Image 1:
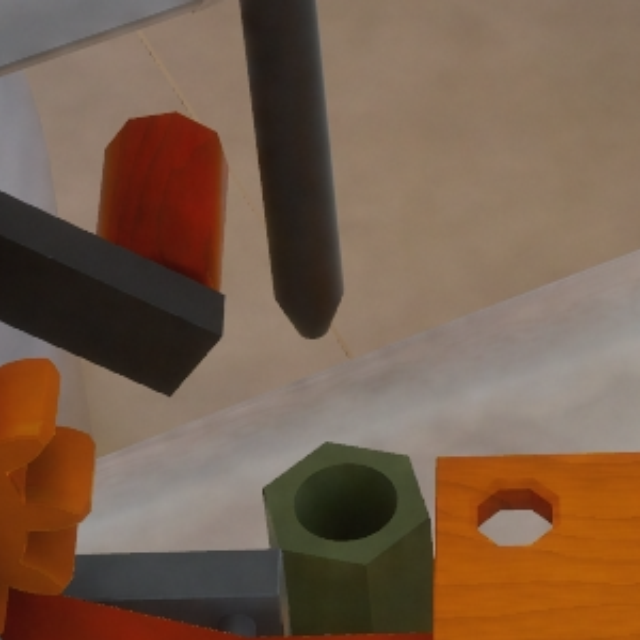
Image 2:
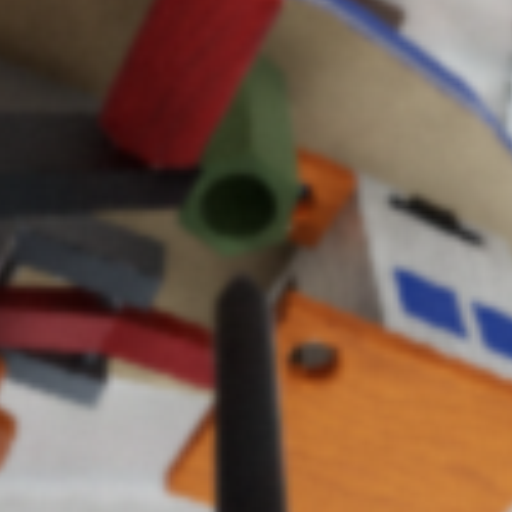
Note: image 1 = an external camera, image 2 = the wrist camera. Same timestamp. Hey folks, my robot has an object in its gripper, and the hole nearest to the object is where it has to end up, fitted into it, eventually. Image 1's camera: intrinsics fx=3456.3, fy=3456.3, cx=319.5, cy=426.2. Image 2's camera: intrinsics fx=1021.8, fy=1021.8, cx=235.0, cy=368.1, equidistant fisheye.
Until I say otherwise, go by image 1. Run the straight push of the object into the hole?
No. Move the object 1.8 mm to the right and 4.3 mm nearer to the camera. Then slide it straight in.
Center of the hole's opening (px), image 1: [345, 502]
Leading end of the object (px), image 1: [313, 329]
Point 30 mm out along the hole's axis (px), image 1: [328, 343]
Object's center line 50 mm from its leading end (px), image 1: [280, 28]
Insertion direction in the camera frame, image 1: [0.08, 0.68, 0.73]
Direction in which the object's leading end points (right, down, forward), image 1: [0.07, 0.69, 0.72]
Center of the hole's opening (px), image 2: [238, 207]
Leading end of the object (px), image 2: [241, 282]
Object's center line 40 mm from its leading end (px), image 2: [250, 475]
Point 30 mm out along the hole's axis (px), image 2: [242, 311]
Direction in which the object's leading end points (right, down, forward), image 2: [-0.02, -0.67, 0.74]
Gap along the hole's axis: 28.6 mm
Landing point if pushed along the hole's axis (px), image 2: [237, 185]
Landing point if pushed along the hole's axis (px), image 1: [329, 479]

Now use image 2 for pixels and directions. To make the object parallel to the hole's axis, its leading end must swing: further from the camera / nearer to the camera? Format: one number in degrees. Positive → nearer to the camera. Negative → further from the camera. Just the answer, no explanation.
0
